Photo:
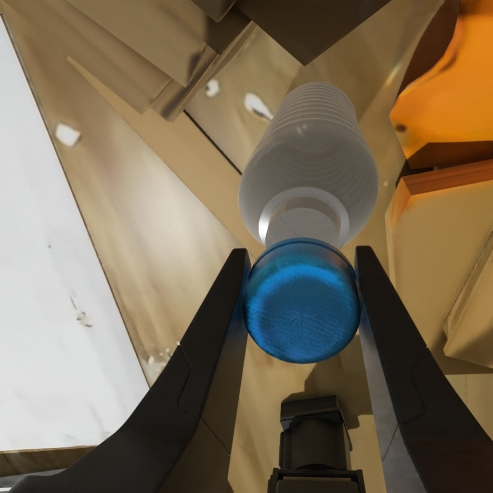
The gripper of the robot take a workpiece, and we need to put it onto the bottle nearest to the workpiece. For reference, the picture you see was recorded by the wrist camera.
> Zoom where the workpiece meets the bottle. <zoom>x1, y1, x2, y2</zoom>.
<zoom>160, 130, 390, 360</zoom>
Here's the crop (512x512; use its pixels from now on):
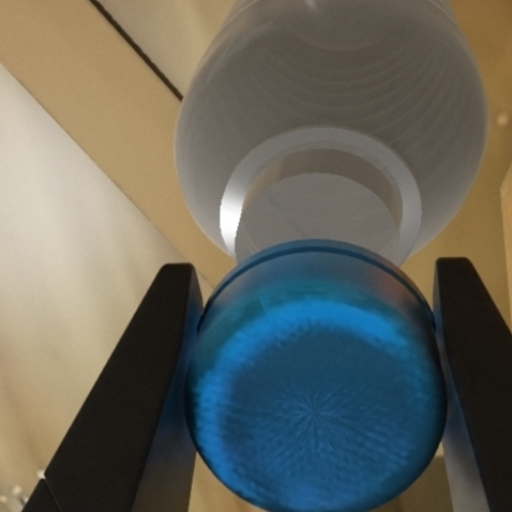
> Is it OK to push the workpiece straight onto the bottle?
No. Tilt the workpiece's back end 9° to the far side, pivoting on its leading end. Move the workpiece 2 mm to the far side. Then slide it straight on.
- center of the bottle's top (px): [315, 247]
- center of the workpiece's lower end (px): [316, 354]
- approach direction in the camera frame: [0.11, -0.48, 0.87]
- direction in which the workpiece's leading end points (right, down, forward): [0.12, -0.33, 0.94]
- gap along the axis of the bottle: 34 mm
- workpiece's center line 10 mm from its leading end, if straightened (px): [316, 399]
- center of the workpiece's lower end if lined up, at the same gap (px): [314, 366]
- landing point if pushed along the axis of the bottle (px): [317, 236]
